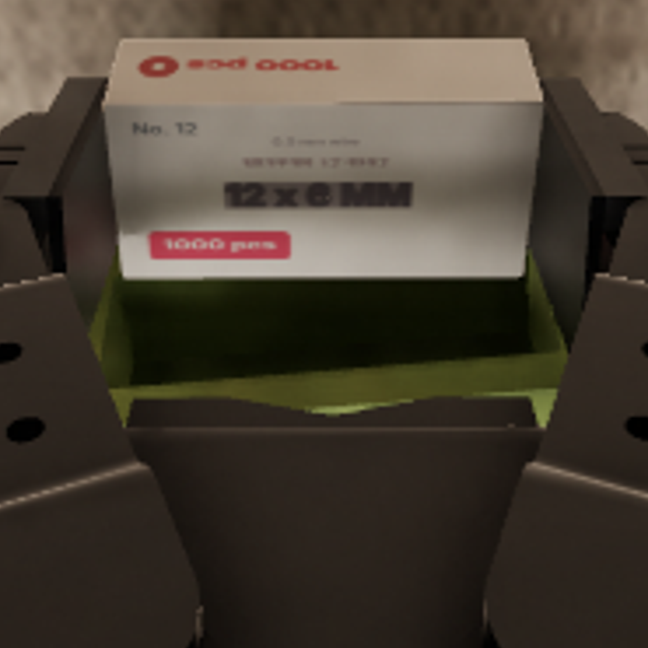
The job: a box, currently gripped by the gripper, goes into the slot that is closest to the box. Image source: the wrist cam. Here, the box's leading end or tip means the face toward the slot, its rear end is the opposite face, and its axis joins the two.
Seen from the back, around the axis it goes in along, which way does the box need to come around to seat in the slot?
Counterclockwise
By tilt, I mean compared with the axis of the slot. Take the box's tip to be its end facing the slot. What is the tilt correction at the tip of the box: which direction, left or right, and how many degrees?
Right, 4.3°
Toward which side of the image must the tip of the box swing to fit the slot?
Right
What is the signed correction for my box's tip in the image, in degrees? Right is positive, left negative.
4.3°
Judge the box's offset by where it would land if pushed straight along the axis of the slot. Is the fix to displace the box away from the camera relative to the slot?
No
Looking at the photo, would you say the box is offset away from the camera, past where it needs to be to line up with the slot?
Yes
